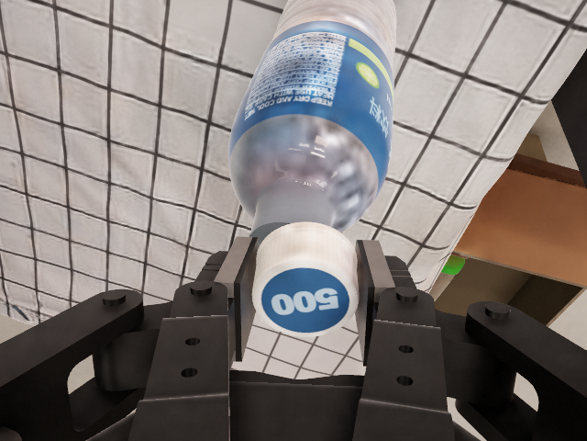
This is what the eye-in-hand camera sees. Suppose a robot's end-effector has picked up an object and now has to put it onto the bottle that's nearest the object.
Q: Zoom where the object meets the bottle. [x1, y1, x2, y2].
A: [180, 130, 410, 360]
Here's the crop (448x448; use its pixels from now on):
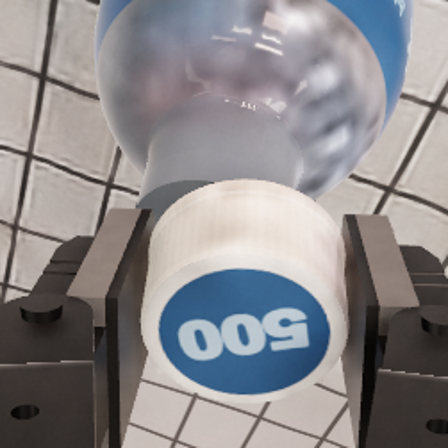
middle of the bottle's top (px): (206, 235)
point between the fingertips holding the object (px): (246, 283)
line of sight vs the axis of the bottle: 48°
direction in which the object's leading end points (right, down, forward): [0.04, -0.56, 0.82]
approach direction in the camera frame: [0.16, -0.68, 0.72]
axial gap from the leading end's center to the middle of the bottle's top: 6.1 mm
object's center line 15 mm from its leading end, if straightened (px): (232, 334)
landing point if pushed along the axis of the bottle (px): (252, 232)
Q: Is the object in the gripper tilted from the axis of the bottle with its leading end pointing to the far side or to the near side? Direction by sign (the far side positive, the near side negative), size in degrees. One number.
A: 10
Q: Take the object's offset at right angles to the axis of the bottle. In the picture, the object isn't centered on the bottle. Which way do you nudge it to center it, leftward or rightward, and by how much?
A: Leftward, 7.3 mm
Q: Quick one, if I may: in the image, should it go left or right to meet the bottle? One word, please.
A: left
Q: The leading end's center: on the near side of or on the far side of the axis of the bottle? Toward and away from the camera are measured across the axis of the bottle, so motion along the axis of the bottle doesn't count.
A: near side
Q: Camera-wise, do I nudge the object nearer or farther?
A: farther
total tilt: 11°
